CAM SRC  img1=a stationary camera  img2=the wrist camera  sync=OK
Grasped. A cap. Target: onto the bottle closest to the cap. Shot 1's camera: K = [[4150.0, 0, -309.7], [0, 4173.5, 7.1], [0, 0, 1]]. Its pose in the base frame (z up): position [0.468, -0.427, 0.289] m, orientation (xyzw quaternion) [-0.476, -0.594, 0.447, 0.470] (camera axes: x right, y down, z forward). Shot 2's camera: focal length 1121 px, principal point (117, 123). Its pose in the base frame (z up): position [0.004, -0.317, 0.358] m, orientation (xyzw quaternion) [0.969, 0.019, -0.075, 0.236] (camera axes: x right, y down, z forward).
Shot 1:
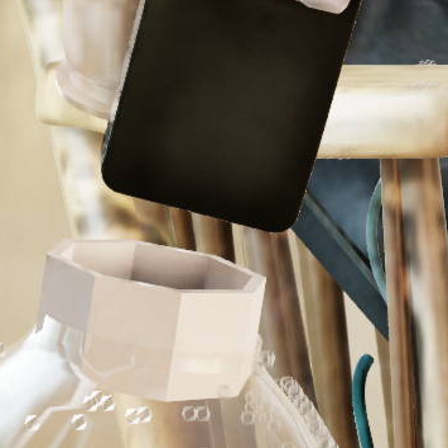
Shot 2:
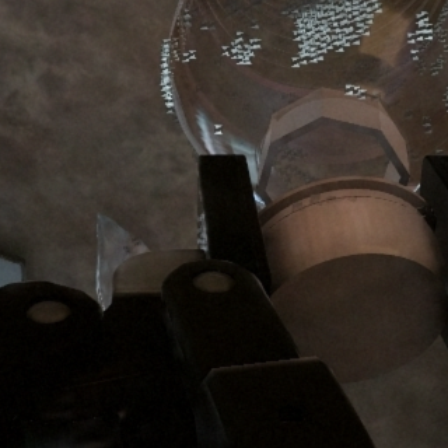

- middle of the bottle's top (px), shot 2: (331, 184)
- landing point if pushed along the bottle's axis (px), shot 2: (333, 179)
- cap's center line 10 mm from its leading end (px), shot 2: (351, 301)
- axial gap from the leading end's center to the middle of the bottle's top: 21.3 mm
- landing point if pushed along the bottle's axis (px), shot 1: (164, 267)
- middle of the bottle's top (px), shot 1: (156, 265)
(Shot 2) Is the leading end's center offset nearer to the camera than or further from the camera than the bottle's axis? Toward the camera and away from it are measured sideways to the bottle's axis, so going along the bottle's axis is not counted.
nearer
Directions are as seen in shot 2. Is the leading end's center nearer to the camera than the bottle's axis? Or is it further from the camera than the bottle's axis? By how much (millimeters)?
nearer, 0.8 mm
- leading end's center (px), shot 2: (335, 251)
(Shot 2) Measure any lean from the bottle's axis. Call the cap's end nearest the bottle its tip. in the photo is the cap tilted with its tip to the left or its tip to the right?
left
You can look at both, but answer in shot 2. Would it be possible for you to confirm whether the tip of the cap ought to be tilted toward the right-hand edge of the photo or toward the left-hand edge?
It ought to be tilted toward the right-hand edge.
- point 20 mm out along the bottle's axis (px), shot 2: (333, 251)
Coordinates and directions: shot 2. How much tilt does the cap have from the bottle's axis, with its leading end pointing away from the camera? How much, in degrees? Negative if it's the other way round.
-12
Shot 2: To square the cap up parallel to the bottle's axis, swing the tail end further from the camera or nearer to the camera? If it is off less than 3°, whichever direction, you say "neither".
nearer
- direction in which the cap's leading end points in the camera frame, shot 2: [-0.06, -0.62, 0.79]
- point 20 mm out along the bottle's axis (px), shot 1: (183, 88)
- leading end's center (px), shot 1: (193, 78)
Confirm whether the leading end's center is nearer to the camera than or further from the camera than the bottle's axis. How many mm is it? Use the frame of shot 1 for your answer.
nearer, 0.2 mm
